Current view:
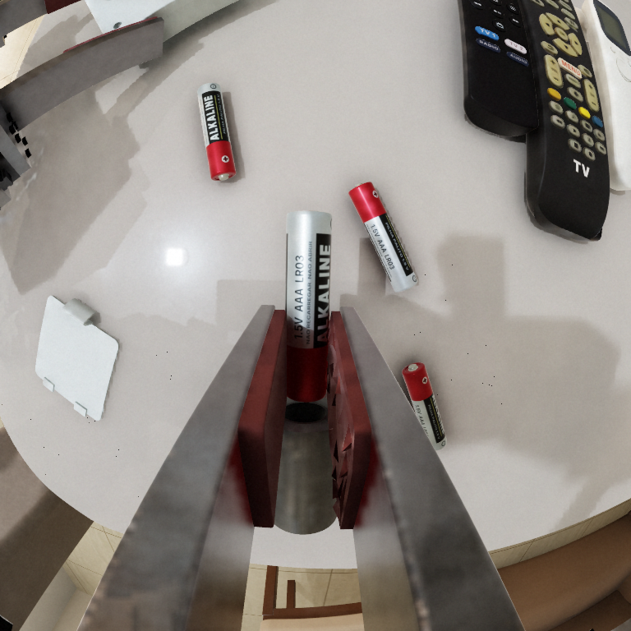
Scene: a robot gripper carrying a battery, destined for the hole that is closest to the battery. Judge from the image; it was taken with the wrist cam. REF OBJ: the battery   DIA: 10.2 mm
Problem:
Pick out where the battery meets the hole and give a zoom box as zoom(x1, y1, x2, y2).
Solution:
zoom(150, 240, 410, 500)
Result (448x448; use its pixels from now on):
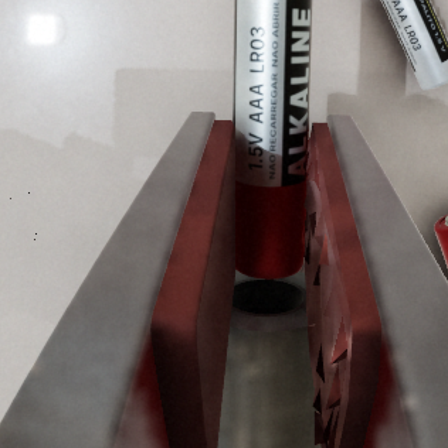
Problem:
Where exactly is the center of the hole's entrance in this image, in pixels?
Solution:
(265, 295)
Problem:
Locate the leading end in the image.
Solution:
(268, 271)
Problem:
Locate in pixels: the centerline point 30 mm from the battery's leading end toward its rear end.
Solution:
(271, 61)
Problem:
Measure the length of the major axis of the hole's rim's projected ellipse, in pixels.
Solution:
77 px
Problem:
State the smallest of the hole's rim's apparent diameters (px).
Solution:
35 px
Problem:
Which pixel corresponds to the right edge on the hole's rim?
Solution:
(303, 296)
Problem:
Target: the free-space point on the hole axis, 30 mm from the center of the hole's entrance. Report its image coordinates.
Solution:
(269, 84)
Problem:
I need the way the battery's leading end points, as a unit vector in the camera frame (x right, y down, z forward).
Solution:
[-0.02, 0.98, 0.20]
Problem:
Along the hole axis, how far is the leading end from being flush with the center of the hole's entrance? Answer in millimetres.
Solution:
2.9 mm
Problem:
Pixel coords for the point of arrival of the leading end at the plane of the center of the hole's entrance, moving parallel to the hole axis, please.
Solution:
(267, 289)
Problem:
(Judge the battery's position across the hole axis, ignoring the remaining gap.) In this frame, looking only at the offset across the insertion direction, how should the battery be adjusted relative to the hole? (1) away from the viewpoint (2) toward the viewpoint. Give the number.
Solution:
2
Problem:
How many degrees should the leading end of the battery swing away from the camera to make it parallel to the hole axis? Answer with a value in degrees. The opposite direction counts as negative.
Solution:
-2
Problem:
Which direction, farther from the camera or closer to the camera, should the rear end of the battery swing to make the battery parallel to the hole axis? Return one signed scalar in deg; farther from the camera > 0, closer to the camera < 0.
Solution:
2
